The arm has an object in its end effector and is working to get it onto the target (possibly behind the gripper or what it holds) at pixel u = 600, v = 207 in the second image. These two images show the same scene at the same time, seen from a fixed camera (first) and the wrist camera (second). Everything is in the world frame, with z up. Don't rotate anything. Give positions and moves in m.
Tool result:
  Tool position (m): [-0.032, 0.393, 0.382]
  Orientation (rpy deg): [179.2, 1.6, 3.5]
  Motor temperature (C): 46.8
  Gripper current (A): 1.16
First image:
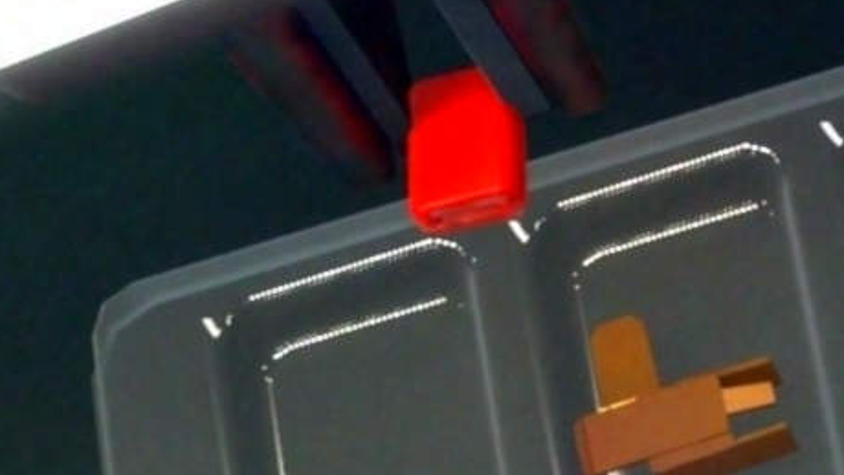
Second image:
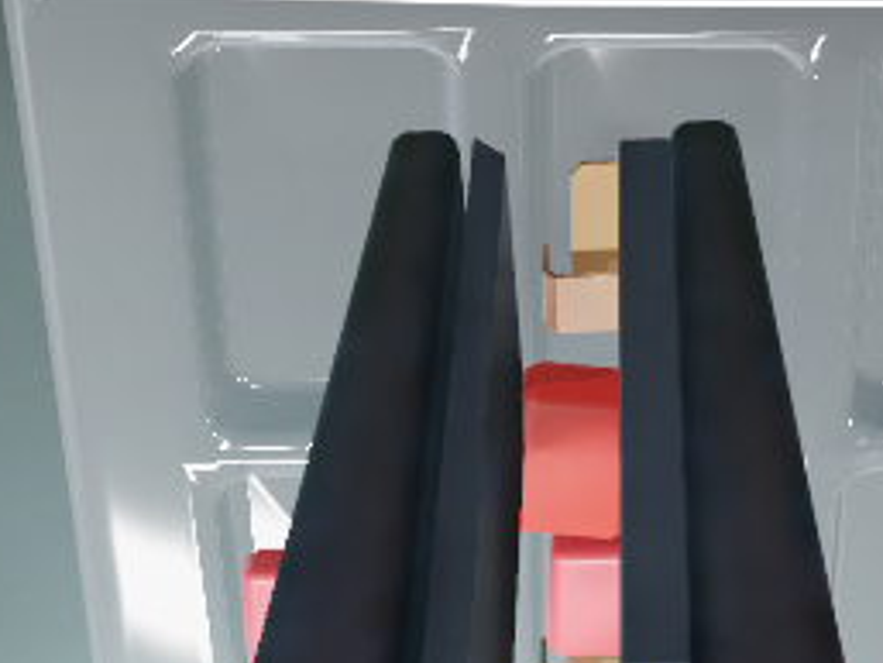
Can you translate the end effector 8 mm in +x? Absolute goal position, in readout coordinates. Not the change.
[-0.024, 0.393, 0.382]
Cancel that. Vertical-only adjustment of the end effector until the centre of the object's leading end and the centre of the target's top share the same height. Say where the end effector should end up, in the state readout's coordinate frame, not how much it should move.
[-0.032, 0.393, 0.355]
